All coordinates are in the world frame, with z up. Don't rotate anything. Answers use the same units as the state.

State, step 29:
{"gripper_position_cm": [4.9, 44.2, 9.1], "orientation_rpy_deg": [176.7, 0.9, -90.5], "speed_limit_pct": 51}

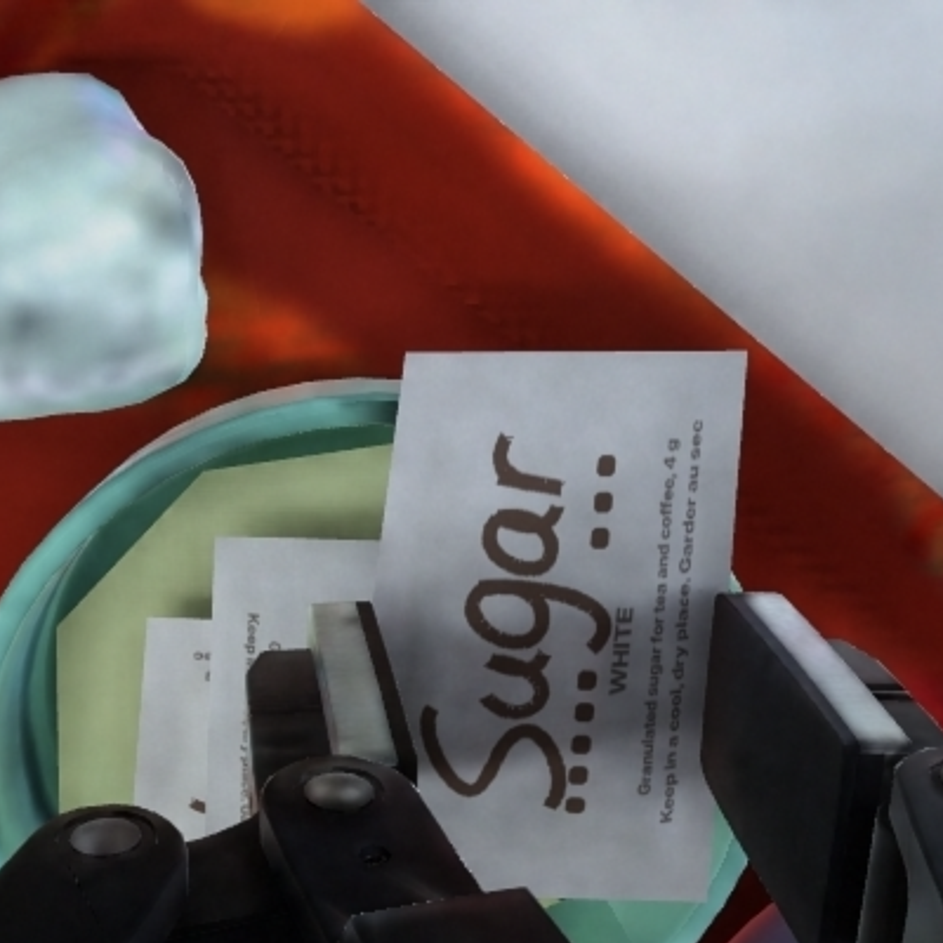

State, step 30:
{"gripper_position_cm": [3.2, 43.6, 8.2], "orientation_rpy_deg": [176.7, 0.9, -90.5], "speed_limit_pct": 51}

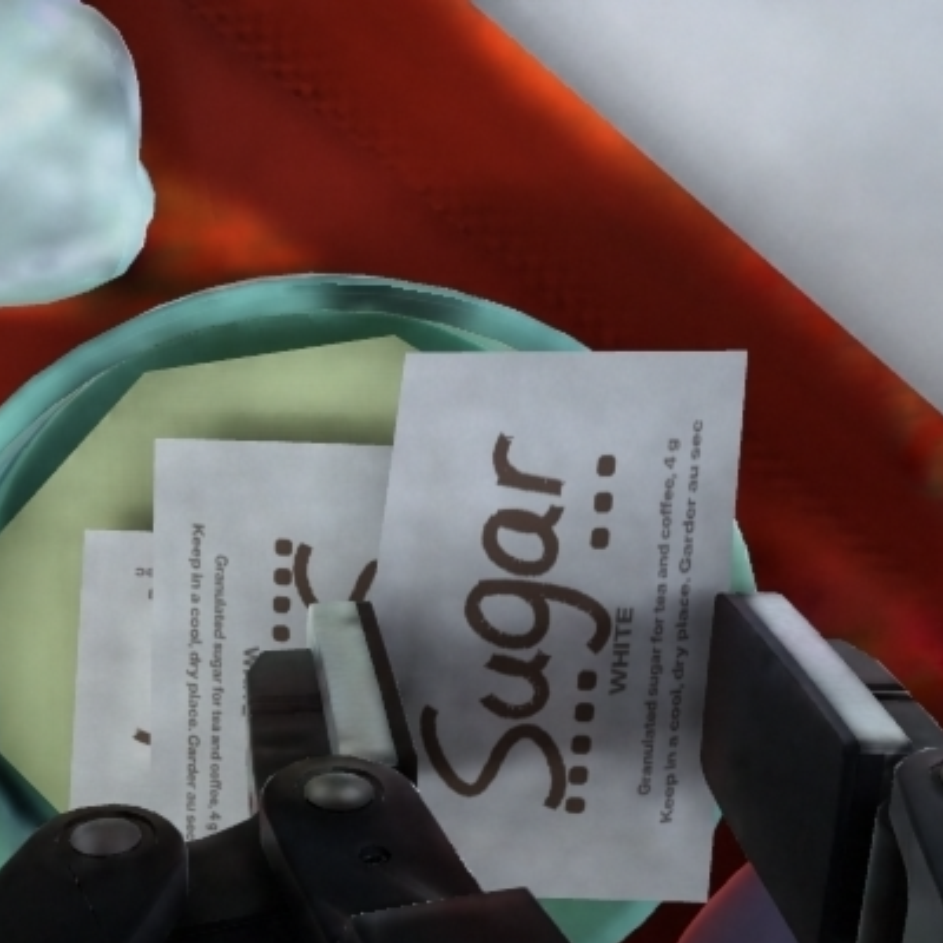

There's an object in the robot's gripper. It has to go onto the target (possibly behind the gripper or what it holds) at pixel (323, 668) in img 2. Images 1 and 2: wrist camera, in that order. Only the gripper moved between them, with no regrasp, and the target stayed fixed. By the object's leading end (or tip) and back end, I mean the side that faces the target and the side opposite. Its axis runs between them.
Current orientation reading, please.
[176.7, 0.9, -90.5]
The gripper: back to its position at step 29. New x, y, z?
[4.9, 44.2, 9.1]
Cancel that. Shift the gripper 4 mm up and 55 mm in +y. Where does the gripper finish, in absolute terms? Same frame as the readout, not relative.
[3.2, 49.1, 8.6]
